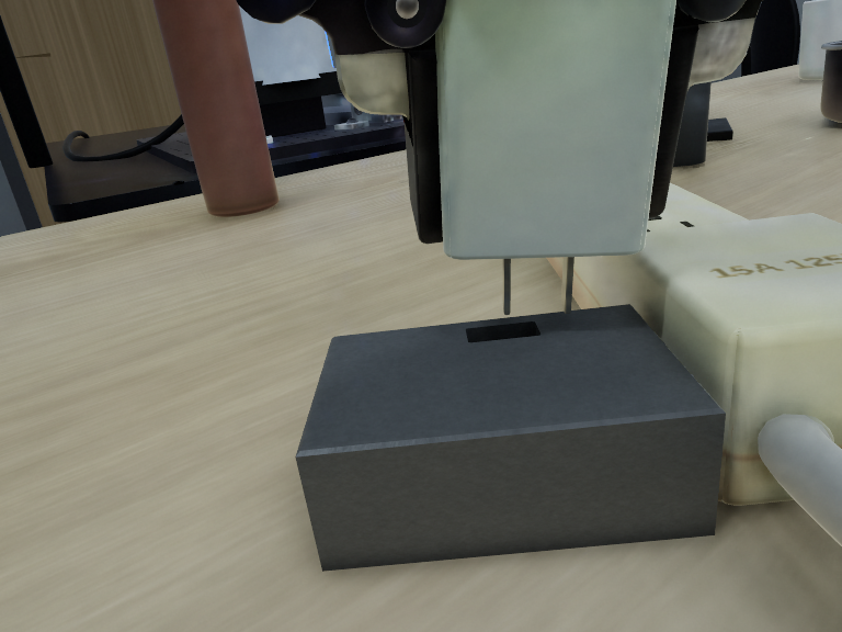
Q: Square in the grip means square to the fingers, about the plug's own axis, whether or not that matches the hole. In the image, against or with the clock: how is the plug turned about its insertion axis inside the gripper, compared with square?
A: with the clock
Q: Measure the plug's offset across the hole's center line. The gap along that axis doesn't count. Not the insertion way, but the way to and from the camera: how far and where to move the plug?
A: 4.2 mm closer to the camera
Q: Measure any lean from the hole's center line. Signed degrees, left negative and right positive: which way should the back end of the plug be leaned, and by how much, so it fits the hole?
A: -3°
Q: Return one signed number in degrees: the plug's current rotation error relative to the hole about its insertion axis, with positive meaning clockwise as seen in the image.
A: 6
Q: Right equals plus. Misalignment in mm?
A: 7.4 mm
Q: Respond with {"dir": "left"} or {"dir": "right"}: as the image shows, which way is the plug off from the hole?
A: {"dir": "right"}
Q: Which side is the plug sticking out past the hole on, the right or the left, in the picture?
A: right
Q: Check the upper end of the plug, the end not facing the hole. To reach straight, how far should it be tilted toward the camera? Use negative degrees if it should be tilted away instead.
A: -4°
